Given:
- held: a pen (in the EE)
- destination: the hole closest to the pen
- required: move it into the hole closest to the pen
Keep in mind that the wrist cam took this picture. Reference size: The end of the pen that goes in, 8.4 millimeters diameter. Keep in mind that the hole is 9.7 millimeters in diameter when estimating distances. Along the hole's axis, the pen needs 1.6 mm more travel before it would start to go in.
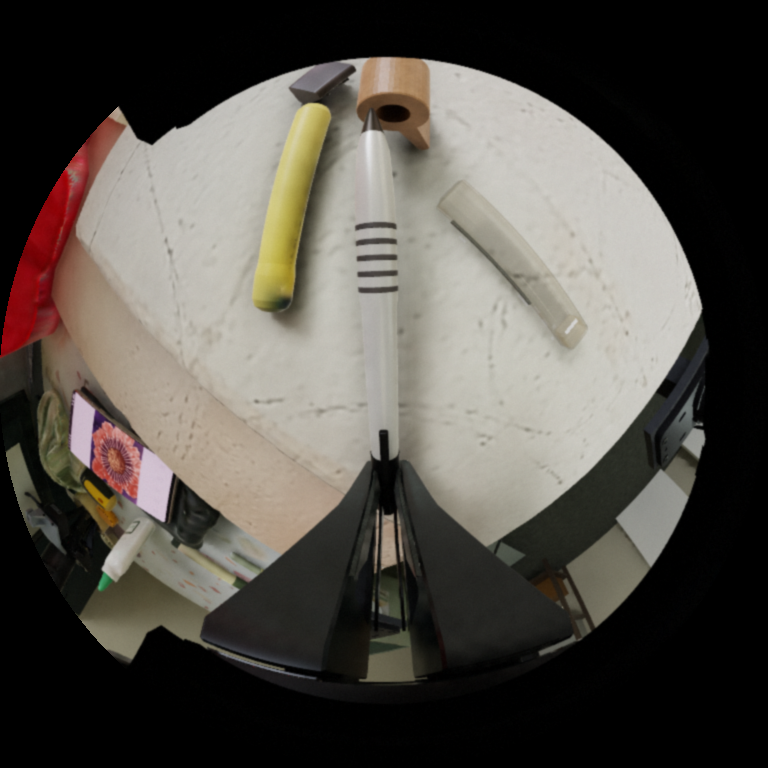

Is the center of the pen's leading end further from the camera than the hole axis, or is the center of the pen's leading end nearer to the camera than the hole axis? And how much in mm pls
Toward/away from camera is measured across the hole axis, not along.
4.6 mm nearer
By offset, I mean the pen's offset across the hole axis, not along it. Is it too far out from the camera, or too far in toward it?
Too far in toward the camera, 4.6 mm.
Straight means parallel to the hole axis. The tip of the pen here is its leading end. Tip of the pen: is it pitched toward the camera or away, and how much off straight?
Toward, 5°
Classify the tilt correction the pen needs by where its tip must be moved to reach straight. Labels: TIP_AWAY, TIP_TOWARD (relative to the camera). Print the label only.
TIP_AWAY
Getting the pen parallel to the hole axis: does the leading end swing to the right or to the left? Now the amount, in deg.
5° right
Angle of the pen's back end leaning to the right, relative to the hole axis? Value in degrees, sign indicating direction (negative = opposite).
5
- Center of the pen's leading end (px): (371, 107)
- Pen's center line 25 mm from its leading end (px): (374, 184)
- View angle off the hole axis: 52°
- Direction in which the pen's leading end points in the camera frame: [-0.03, -0.90, -0.43]
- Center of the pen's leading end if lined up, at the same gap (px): (392, 117)
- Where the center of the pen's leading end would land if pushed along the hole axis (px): (371, 103)
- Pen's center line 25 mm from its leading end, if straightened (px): (364, 181)
